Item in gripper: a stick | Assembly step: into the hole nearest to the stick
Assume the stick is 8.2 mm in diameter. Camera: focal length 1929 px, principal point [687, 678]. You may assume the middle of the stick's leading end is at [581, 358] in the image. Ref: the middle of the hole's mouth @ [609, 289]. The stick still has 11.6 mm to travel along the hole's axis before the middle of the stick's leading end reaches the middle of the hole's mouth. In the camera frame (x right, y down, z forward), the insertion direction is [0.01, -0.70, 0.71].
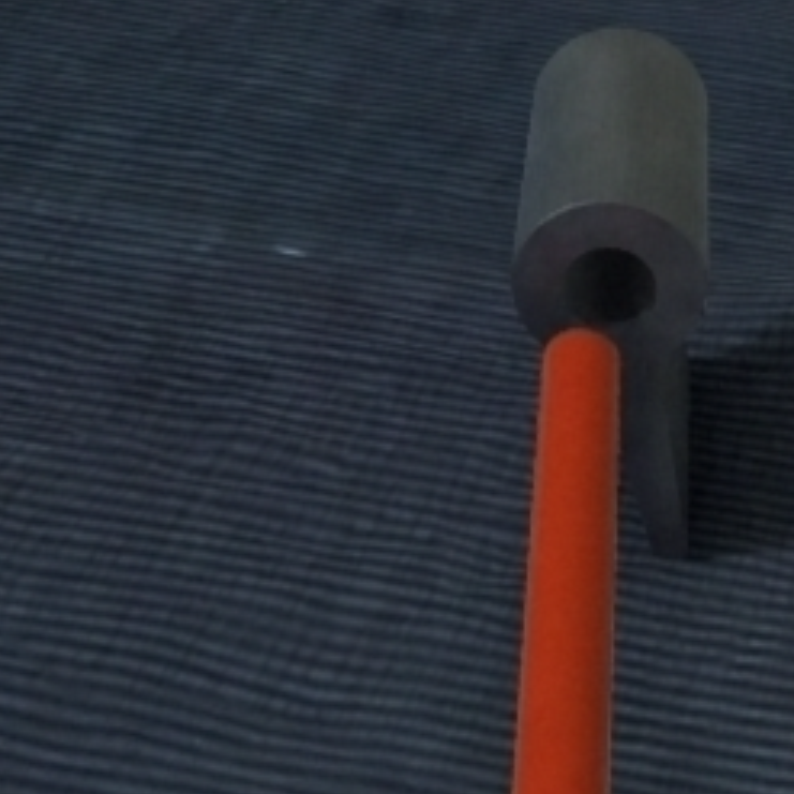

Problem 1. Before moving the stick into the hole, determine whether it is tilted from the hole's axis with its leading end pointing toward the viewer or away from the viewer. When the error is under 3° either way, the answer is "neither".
Toward

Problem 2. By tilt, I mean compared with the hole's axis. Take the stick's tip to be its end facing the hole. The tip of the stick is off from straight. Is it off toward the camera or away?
toward

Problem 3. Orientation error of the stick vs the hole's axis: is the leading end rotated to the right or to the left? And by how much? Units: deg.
1° left

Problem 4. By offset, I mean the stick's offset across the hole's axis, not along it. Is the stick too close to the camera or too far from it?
Too far
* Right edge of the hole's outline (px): [657, 293]
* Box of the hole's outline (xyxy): [561, 247, 657, 329]
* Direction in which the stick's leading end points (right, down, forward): [-0.01, -0.75, 0.66]
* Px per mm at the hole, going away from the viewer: 7.9
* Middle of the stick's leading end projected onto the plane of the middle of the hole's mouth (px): [586, 296]
